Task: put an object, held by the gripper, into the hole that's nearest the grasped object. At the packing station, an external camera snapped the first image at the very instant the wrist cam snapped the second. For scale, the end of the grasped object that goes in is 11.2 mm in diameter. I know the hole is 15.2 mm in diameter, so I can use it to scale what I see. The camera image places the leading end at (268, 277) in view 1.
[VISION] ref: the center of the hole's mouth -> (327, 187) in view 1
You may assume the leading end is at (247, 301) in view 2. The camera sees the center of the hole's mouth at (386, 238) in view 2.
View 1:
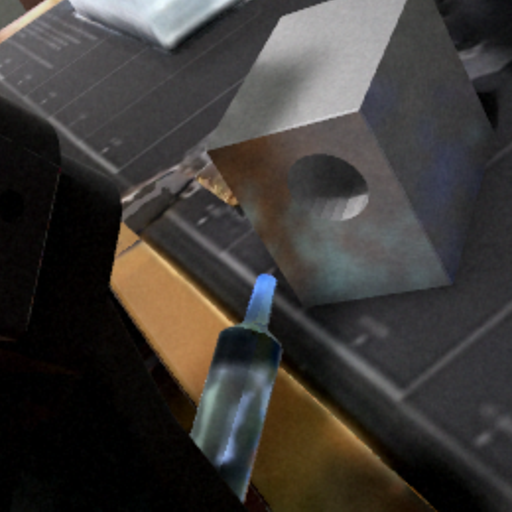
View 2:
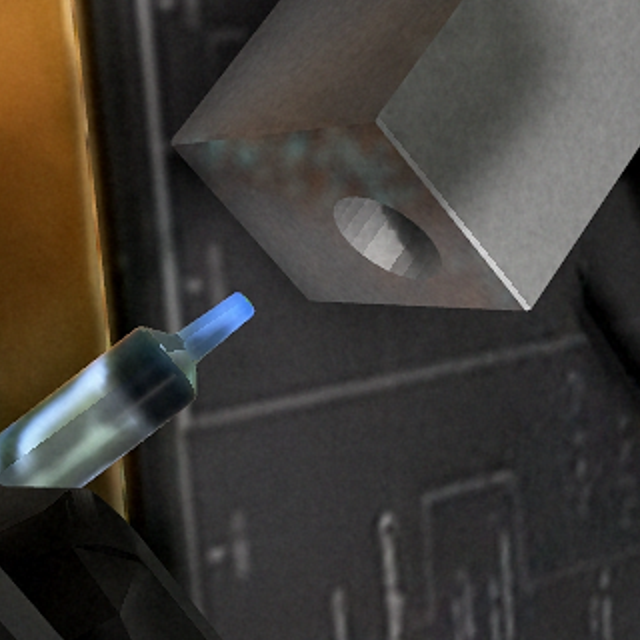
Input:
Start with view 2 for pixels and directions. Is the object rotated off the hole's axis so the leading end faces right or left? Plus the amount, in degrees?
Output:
Right, 17°
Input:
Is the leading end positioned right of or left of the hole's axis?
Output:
Left
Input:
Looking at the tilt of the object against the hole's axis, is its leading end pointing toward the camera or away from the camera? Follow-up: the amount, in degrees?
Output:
Toward, 13°
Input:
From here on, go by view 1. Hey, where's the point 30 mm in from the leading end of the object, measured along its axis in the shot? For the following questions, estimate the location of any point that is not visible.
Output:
(224, 440)
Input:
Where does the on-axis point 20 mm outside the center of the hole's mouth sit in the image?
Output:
(295, 261)
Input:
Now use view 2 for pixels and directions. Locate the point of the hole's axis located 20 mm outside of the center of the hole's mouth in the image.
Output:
(299, 362)
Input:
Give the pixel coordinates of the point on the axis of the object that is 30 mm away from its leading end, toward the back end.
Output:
(52, 451)
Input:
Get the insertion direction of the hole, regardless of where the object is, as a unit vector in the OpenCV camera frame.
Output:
[0.59, -0.77, 0.25]
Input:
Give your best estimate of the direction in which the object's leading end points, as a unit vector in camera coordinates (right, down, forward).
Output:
[0.79, -0.61, -0.01]
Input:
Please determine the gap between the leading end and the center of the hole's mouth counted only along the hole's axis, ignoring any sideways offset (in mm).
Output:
17.8 mm
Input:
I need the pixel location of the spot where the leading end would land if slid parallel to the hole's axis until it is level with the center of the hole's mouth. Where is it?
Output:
(326, 193)
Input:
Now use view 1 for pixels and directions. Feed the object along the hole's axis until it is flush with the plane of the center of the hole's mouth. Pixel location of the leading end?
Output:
(297, 212)
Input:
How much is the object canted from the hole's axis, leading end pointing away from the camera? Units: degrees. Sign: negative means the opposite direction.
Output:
-19
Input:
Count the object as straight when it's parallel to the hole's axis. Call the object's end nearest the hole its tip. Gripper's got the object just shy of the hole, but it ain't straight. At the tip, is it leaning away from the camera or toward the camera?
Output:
Toward
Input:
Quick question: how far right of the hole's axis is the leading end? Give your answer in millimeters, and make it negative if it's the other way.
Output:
-3.2
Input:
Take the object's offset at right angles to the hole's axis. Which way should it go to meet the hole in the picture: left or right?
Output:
Right
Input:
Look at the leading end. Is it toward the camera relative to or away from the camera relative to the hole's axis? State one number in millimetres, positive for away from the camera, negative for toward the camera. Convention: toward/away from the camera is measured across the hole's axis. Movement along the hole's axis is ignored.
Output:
8.9
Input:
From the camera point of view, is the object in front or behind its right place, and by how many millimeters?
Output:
Behind, 8.9 mm
